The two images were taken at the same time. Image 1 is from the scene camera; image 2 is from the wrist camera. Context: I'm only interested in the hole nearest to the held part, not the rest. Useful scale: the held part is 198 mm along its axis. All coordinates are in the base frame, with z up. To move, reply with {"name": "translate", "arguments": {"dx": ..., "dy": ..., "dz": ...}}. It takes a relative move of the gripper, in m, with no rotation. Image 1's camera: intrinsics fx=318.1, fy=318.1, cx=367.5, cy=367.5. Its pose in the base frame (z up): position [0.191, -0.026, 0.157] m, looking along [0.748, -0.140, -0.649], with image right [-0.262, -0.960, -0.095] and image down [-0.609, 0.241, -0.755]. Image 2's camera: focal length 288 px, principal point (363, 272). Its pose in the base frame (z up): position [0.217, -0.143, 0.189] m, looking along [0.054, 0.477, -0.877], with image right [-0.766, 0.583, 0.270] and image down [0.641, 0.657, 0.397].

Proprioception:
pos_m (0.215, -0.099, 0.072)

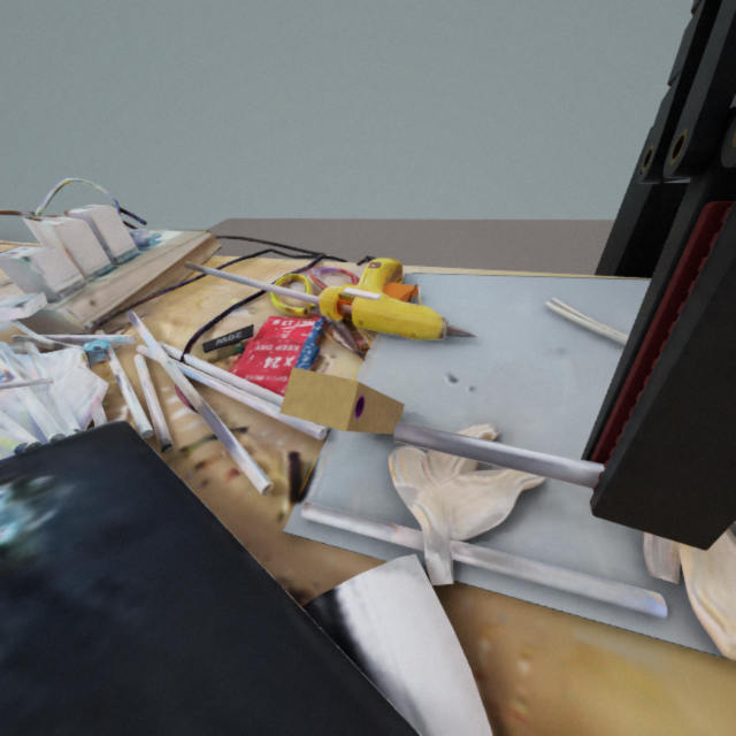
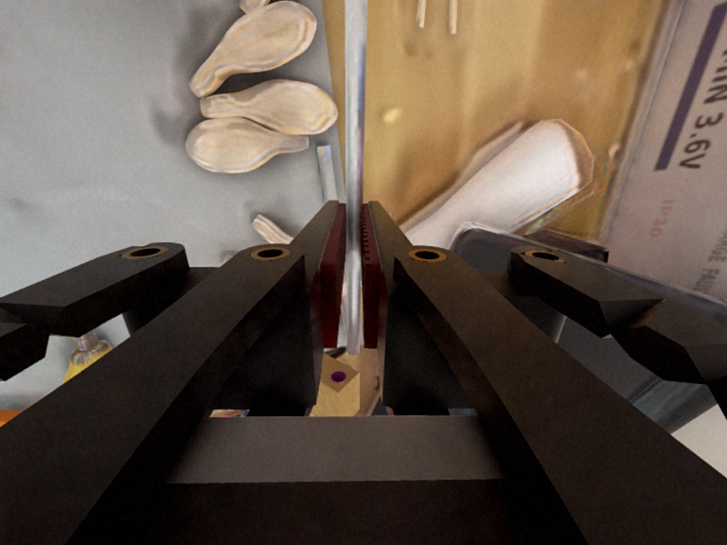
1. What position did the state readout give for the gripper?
(0.215, -0.099, 0.072)
